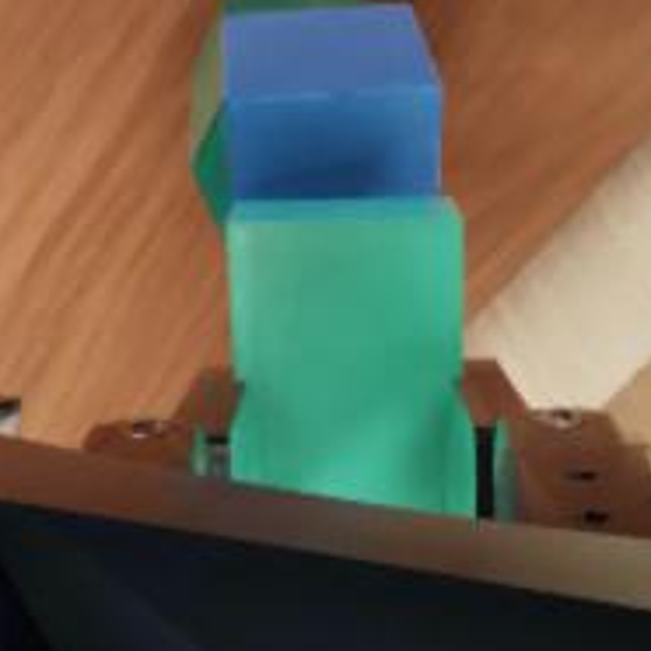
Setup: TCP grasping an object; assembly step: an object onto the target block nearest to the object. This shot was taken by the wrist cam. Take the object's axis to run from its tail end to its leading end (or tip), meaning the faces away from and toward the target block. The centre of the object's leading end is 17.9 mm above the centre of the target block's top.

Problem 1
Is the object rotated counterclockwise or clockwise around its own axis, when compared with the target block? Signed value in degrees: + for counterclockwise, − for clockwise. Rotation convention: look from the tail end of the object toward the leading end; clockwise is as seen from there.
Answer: 0

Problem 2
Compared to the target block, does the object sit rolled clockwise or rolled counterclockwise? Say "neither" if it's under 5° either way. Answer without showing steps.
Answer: neither

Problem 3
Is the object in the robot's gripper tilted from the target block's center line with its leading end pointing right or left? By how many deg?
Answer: Right, 3°

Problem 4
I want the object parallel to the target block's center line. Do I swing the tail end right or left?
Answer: Right

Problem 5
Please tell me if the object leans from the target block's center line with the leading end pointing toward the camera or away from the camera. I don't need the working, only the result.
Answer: Away

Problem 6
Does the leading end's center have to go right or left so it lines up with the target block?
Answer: Right

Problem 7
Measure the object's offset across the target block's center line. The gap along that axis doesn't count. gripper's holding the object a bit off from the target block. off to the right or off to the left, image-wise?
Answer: to the left

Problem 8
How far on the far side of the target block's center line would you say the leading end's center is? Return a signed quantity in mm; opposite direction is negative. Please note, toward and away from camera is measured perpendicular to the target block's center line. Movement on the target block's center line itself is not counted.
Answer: +10.5

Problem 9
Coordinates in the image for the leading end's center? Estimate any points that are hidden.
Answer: (349, 417)

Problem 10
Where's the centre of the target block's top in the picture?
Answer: (337, 278)

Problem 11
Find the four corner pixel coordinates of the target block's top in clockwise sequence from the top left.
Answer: (221, 97), (445, 83), (431, 423), (248, 438)

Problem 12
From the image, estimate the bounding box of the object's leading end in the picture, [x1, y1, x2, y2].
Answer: [236, 195, 450, 610]

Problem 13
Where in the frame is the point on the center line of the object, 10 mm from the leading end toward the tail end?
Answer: (349, 444)

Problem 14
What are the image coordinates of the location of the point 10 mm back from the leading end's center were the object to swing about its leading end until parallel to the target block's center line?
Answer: (358, 469)

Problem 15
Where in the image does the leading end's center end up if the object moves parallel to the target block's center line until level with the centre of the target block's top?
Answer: (335, 336)
